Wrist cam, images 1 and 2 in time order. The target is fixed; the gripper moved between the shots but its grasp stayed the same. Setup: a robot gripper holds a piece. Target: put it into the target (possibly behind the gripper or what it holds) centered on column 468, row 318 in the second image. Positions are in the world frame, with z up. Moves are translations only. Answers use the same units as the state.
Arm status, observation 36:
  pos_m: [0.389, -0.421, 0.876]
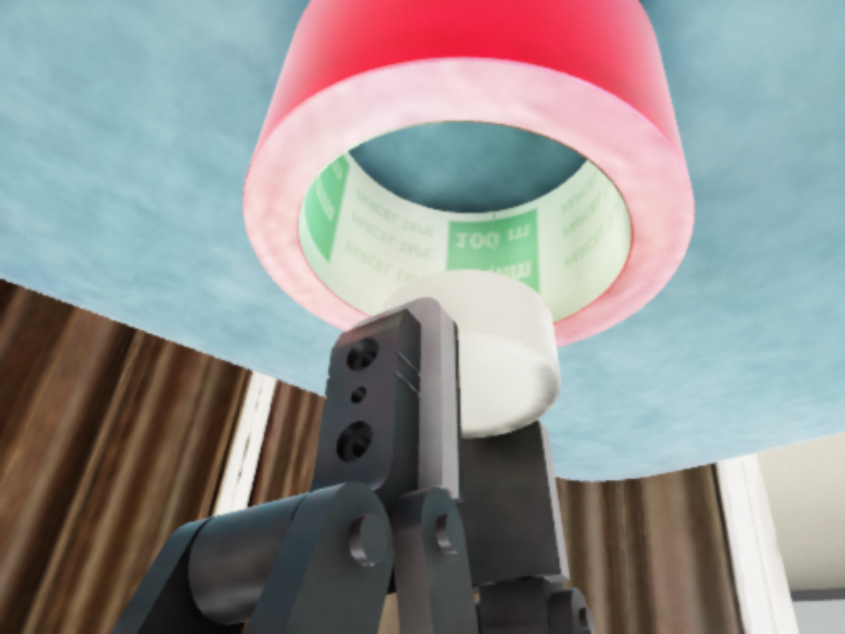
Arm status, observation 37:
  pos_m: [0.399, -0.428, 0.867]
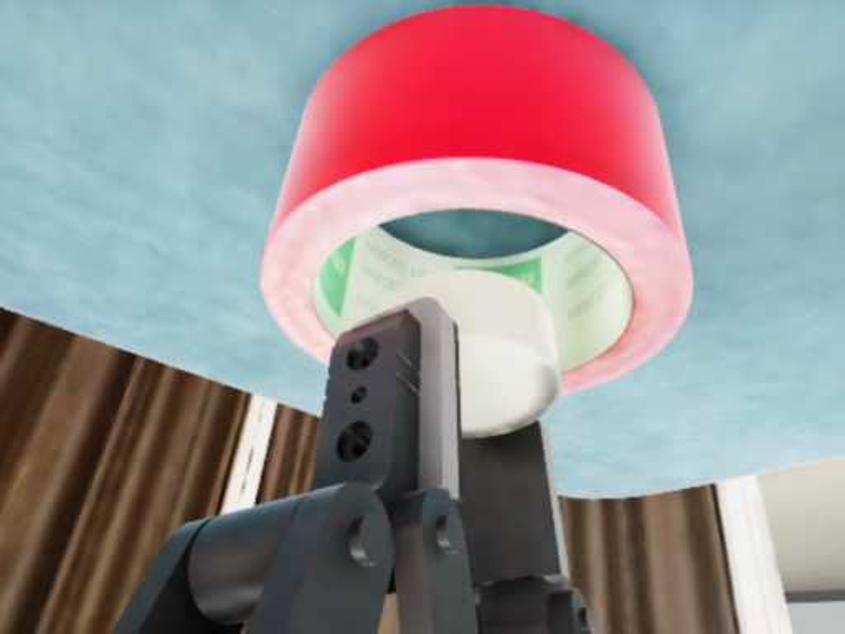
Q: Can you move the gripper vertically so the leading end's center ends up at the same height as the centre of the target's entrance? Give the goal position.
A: [0.399, -0.428, 0.862]
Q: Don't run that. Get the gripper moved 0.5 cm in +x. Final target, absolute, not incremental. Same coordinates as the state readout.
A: [0.404, -0.428, 0.867]
